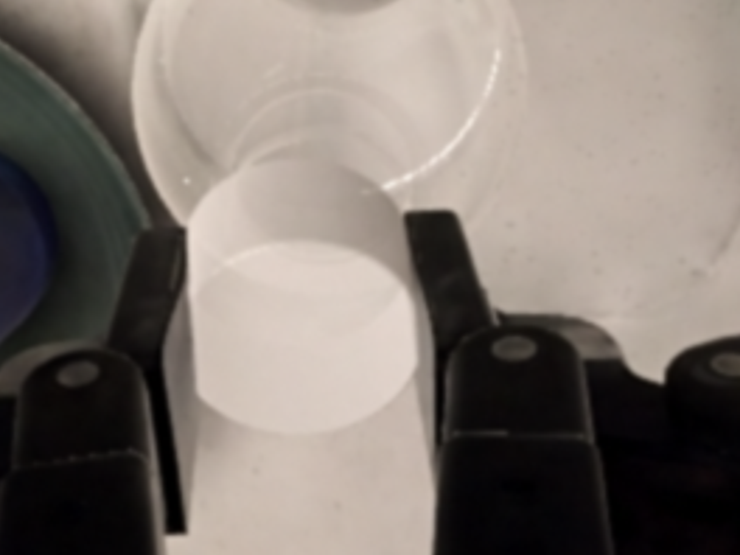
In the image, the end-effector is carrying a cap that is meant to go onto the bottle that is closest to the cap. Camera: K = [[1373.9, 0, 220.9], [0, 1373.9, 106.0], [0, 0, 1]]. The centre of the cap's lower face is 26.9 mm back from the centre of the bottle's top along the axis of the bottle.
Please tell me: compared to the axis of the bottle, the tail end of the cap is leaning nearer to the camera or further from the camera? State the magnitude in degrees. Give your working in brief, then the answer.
If it were straight, the cap would be seen about 23° from end-on
It's seen about 36° from end-on
Its tail end leans 36 - 23 = 13° further from the camera, so its leading end points nearer to the camera
Answer: 13 degrees further
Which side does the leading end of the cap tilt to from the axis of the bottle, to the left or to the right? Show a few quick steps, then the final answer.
Leading end at [296, 255]
10 mm back along its center line: [298, 303]
If it were straight, that would be at [292, 287]
The difference has a component of 7.0 px to the right
At about 8.18 px/mm, that's 7.0 / 8.18 = 0.9 mm
Its tail end leans asin(0.9 / 10) = 5° that way, so its leading end points to the left
Answer: Left
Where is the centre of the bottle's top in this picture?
[321, 185]
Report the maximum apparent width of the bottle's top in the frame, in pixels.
224
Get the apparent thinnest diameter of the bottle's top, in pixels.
210
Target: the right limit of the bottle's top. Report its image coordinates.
[434, 195]
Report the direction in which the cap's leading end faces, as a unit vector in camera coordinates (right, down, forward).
[0.02, -0.49, 0.87]
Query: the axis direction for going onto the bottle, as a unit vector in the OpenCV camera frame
[0.09, -0.29, 0.95]
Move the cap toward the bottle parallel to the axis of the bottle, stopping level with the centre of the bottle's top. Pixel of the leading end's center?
[303, 184]
